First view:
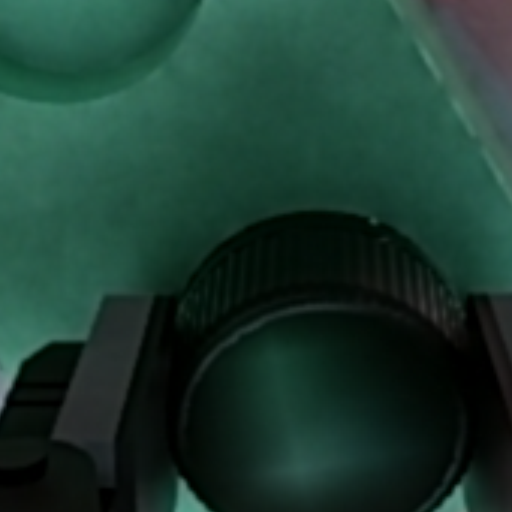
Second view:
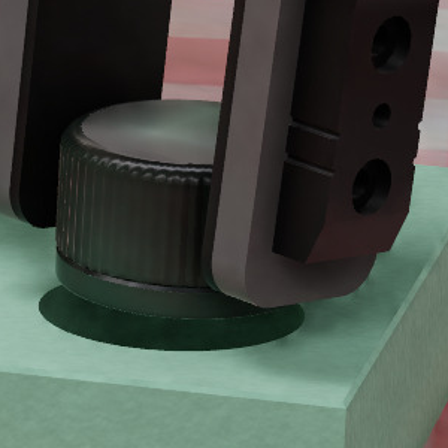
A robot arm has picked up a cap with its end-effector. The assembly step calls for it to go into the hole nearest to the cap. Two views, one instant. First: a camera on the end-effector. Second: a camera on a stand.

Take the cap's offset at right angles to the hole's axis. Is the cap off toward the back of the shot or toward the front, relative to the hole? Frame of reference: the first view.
Toward the front
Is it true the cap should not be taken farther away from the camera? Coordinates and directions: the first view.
No
